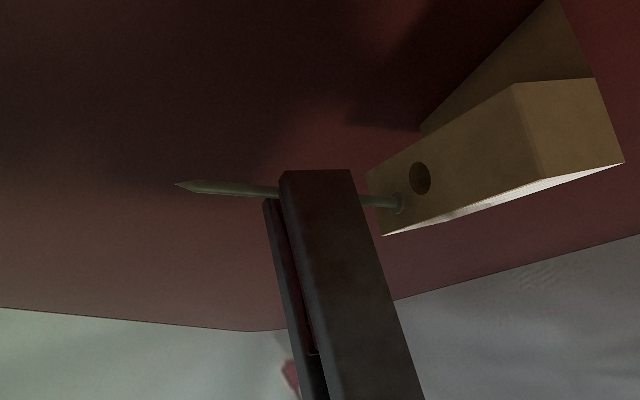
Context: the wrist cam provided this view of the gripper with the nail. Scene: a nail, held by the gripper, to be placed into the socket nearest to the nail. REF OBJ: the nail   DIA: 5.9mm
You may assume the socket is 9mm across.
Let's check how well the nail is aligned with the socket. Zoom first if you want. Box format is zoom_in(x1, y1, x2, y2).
zoom_in(330, 140, 450, 260)
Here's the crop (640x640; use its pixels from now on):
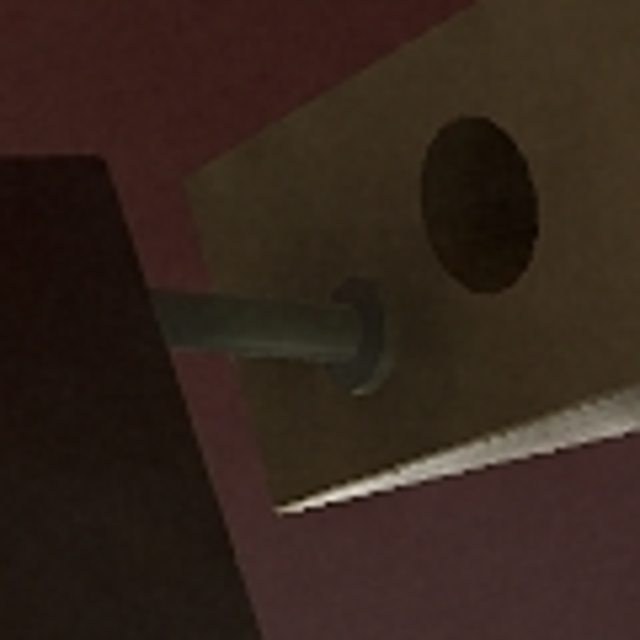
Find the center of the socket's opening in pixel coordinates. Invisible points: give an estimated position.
(477, 205)
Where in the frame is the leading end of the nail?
(366, 335)
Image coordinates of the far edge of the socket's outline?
(421, 217)
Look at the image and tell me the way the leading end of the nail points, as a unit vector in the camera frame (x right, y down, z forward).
[0.91, 0.07, 0.40]
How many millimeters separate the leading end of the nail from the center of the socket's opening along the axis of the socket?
3.7 mm
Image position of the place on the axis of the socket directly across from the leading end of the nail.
(418, 215)
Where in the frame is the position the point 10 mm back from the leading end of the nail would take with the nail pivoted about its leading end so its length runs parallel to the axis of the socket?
(206, 367)
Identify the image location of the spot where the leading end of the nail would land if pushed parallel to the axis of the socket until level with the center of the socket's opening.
(423, 323)
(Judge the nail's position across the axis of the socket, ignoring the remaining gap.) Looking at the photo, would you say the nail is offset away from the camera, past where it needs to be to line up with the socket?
Yes
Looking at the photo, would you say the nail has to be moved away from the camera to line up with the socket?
No
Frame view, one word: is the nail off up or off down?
down
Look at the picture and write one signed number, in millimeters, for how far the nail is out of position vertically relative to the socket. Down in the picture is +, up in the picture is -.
+5.5 mm
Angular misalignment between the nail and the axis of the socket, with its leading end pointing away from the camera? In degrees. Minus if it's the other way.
-2
